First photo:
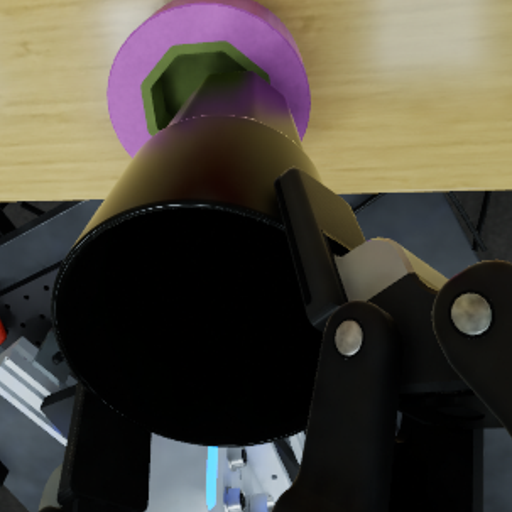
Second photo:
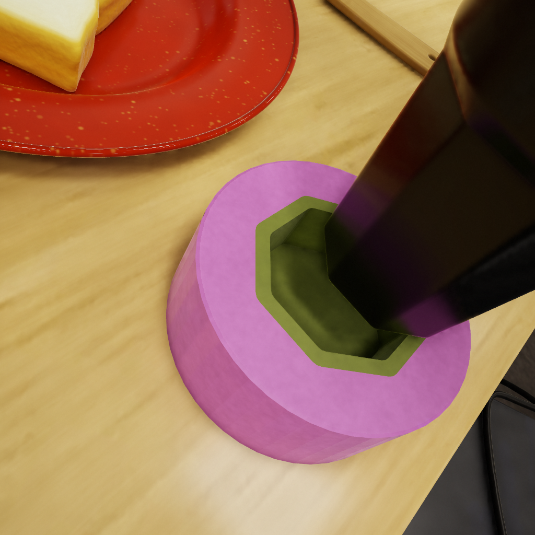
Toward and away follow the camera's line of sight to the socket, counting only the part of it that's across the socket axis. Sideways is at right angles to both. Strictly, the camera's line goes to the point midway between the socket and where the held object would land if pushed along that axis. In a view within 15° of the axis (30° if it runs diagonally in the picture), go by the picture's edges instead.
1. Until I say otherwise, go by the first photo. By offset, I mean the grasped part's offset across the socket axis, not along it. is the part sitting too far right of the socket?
yes
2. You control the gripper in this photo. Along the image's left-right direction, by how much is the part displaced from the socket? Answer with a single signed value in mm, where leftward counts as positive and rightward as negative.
-15.8 mm
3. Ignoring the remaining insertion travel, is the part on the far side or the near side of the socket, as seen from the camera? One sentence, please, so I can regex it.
It is on the far side.
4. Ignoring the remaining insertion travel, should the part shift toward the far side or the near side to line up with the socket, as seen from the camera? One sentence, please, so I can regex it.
It should shift toward the near side.
